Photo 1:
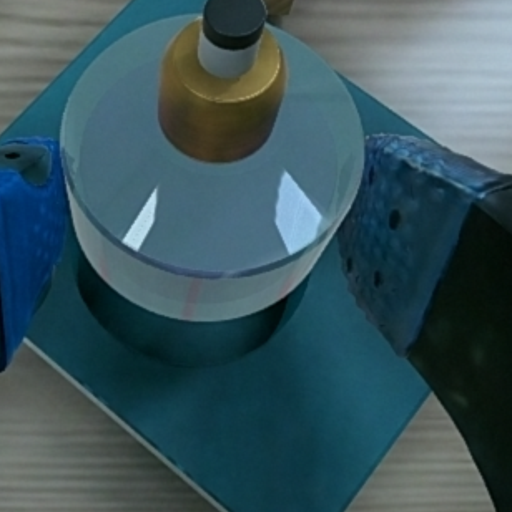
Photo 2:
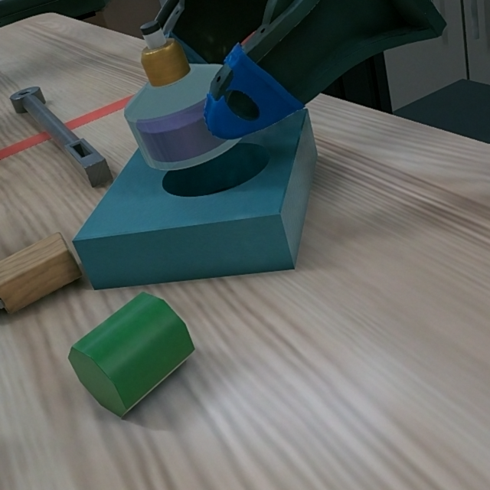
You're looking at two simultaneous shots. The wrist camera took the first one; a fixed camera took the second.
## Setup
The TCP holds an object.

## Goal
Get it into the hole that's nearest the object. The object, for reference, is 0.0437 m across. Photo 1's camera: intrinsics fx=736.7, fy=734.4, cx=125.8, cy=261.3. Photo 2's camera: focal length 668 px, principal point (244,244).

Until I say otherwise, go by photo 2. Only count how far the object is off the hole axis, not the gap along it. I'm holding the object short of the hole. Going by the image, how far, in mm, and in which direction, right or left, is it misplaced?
3.7 mm, left
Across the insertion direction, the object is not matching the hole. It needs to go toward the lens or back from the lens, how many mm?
Back from the lens, 0.8 mm.
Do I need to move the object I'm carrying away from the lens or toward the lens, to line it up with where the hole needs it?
I need to move it away from the lens.
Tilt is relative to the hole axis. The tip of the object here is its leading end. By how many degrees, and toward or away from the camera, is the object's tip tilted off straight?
2 degrees, away from the camera.
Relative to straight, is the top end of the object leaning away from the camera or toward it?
It leans 2 degrees toward the camera.
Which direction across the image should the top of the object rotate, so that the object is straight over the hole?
Right
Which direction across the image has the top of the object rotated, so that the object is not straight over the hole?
Left
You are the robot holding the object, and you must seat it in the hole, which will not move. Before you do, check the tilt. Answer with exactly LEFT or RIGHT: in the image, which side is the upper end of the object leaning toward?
LEFT
